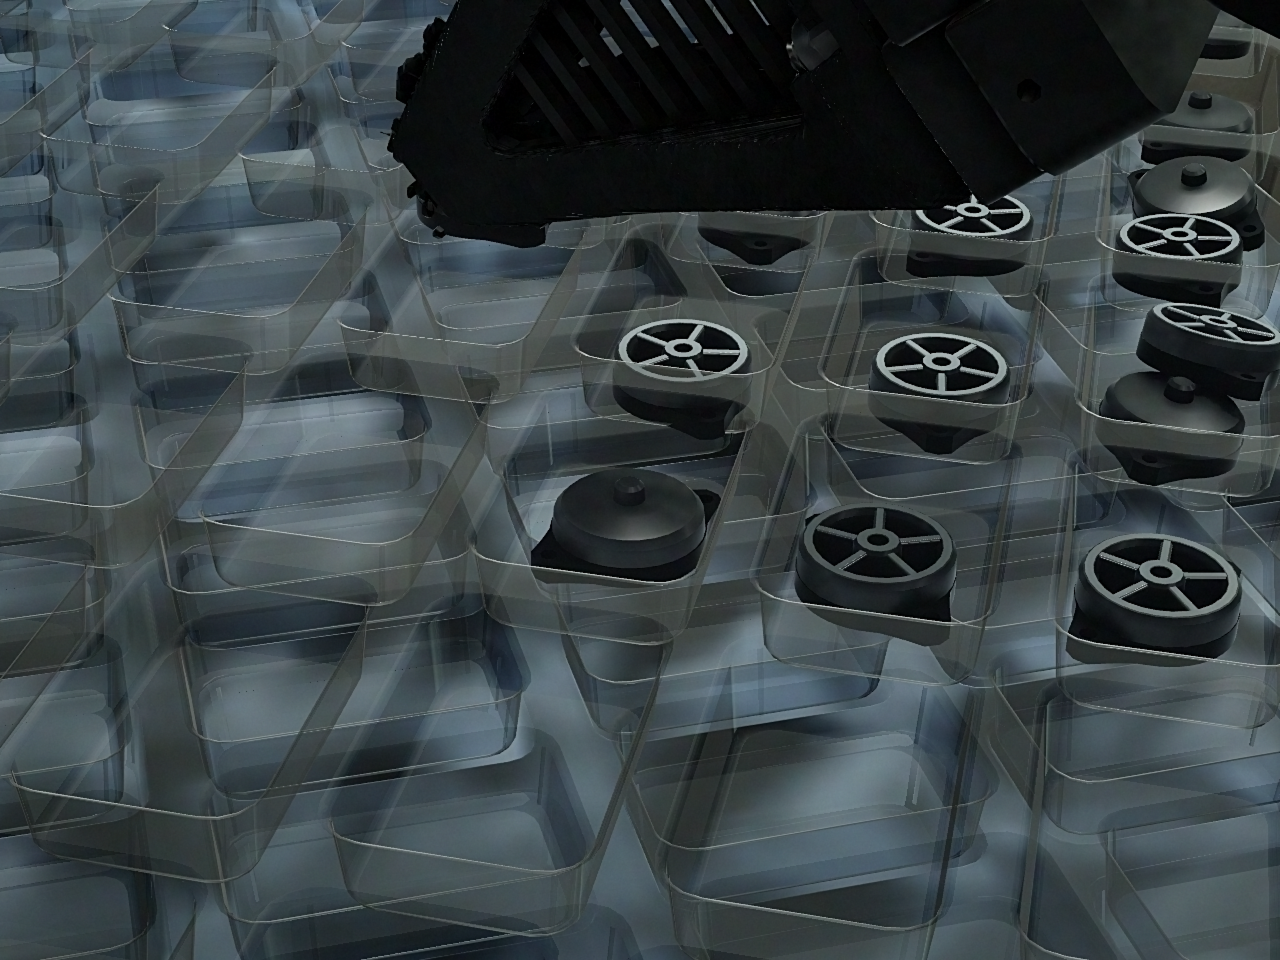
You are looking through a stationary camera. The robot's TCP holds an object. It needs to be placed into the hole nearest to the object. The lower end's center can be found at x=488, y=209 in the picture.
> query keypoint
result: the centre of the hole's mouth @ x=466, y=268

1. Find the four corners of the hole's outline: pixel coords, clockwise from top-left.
x=419, y=198, x=592, y=216, x=518, y=346, x=326, y=324
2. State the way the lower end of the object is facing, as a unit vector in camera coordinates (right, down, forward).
[-0.01, 0.86, 0.51]
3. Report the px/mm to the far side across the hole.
3.1
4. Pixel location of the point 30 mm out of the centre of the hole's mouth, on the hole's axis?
x=460, y=65
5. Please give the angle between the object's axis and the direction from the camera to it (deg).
66°
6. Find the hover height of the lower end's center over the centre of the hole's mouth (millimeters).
13.3 mm
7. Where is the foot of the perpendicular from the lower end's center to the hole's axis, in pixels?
x=463, y=180
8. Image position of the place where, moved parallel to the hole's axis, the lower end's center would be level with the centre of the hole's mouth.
x=490, y=298
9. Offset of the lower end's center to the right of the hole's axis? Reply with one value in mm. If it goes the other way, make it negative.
3.2
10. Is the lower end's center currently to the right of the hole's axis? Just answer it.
yes
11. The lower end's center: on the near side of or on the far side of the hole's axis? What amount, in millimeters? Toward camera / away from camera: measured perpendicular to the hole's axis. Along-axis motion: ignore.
near side, 9.7 mm
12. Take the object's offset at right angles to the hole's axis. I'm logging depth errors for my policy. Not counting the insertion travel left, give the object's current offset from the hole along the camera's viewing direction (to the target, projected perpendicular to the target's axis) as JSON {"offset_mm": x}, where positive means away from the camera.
{"offset_mm": -9.7}
